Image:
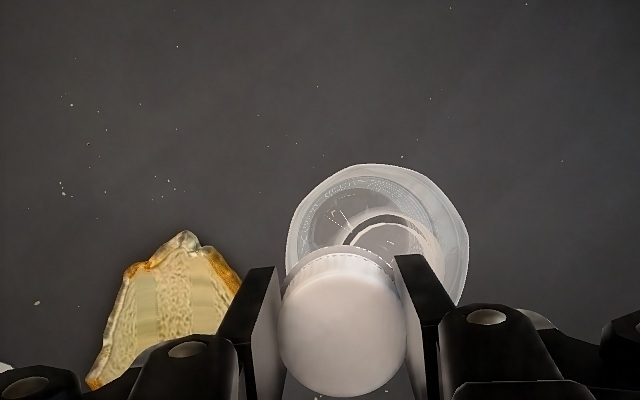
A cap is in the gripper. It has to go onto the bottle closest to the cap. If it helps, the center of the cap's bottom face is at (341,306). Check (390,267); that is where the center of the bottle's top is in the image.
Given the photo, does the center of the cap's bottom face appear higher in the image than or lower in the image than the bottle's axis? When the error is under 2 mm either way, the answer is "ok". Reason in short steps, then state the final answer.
Leading end at (341,306), bottle at (390,267)
Gap along the axis ≈ 19.6 mm
Pushed straight on, it lands at (340,293)
Its miss has a component of 26.1 px toward the bottom of the picture
Scale that way ≈ 4.02 px/mm
Offset = 26.1 / 4.02 = 6.5 mm
=> Lower

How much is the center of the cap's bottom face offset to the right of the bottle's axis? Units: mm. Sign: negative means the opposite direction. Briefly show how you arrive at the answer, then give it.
Leading end at (341,306), bottle at (390,267)
Gap along the axis ≈ 19.6 mm
Pushed straight on, it lands at (340,293)
Its miss has a component of 50.3 px to the left
Scale that way ≈ 4.01 px/mm
Offset = 50.3 / 4.01 = 12.5 mm
=> -12.5

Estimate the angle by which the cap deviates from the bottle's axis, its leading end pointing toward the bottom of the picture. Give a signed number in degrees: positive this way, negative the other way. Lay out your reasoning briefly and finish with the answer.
Leading end at (341,306)
10 mm back along its center line: (342,323)
If it were straight, that would be at (342,314)
The difference has a component of 9.4 px toward the bottom of the picture
At about 5.1 px/mm, that's 9.4 / 5.1 = 1.8 mm
Its rear end leans asin(1.8 / 10) = 10° that way, so its leading end points toward the top of the picture
=> -10
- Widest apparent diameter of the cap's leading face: 127 px
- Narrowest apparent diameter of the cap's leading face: 121 px
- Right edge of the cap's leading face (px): (405,306)
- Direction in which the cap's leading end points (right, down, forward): [0.03, -0.16, 0.99]
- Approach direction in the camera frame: [0.02, 0.03, 1.00]
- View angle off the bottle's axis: 8°
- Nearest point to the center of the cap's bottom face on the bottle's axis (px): (400,276)
